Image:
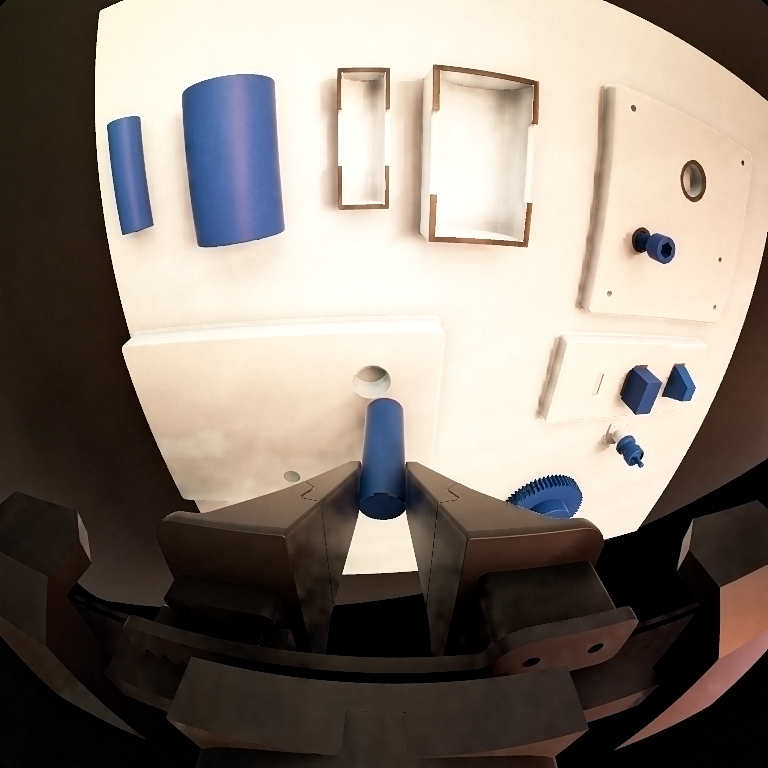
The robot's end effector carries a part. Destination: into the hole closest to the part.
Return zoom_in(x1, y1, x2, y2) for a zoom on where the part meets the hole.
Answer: zoom_in(260, 350, 450, 540)
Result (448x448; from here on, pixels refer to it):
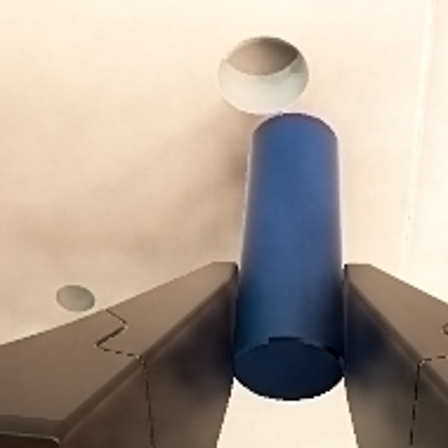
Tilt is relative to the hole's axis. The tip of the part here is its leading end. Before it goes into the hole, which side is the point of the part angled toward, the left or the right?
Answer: It's angled toward the right.
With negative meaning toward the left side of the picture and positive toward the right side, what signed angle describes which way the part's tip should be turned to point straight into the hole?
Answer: -5°
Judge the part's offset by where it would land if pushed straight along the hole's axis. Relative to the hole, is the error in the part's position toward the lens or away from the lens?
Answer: Away from the lens
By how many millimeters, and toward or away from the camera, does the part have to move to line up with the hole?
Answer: 8.0 mm toward the camera.
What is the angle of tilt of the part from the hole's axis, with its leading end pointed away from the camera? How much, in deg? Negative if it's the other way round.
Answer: -4
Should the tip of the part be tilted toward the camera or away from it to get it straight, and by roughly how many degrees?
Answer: Away from the camera, 4°
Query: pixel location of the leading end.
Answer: (294, 145)
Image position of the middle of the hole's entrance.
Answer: (263, 76)
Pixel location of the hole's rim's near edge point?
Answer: (259, 37)
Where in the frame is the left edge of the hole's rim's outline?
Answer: (218, 80)
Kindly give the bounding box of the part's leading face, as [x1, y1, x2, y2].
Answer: [249, 111, 338, 178]
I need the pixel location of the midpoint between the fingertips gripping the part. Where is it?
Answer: (297, 283)
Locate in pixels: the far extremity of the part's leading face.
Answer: (297, 178)
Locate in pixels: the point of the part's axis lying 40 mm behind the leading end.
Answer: (289, 322)
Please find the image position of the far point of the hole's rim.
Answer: (266, 113)
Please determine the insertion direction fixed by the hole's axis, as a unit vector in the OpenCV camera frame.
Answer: [-0.07, -0.53, 0.84]
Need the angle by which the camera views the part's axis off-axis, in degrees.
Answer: 41°
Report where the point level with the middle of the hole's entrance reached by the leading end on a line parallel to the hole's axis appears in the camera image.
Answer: (290, 109)
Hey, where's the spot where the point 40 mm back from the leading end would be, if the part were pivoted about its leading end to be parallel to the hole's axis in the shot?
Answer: (313, 308)
